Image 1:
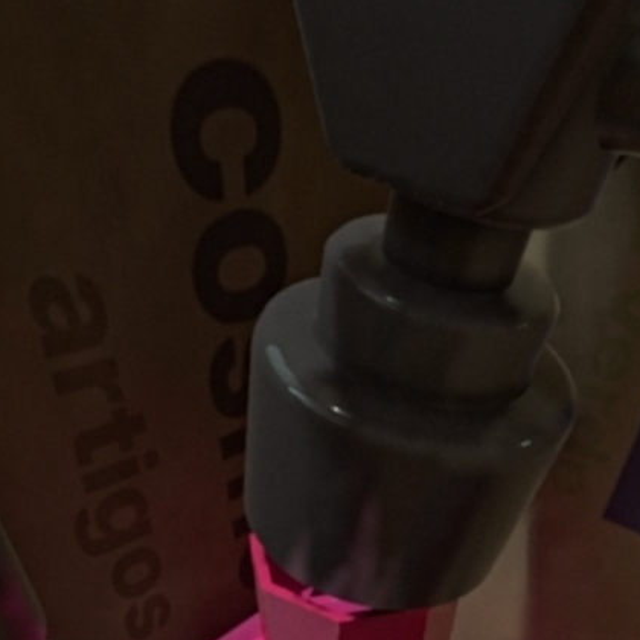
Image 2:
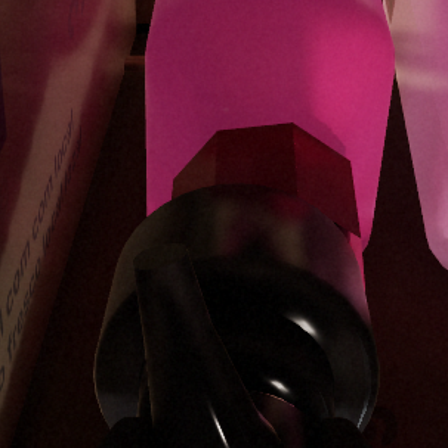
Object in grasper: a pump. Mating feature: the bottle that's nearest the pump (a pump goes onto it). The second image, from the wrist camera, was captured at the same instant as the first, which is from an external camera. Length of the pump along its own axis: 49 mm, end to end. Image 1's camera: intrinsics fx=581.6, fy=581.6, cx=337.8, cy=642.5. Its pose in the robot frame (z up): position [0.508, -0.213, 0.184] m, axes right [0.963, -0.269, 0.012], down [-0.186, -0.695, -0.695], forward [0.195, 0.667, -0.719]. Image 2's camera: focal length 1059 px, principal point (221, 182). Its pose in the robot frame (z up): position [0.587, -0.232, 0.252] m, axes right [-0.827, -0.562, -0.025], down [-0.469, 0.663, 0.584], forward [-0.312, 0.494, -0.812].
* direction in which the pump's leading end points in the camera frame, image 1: [-0.17, 0.58, 0.80]
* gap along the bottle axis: 3.9 mm
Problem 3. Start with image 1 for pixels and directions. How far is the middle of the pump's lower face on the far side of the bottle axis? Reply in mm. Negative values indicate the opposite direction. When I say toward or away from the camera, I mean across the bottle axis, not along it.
3.5
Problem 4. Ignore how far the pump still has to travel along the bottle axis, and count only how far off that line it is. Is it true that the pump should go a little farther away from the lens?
No
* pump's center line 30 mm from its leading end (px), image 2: (235, 427)
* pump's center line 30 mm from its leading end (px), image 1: (445, 266)
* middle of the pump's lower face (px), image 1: (375, 508)
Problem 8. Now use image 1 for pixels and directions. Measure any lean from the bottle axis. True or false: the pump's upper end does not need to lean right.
true
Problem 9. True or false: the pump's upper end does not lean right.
false
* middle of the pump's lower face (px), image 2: (237, 297)
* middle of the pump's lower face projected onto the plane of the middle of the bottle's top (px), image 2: (237, 279)
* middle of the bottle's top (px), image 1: (356, 546)
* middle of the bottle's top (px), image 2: (266, 278)
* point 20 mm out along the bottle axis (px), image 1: (362, 400)
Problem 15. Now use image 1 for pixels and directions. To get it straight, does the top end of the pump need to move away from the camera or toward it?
Away
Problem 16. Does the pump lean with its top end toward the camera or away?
toward
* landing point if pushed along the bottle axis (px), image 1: (374, 532)
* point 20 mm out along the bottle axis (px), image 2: (268, 381)
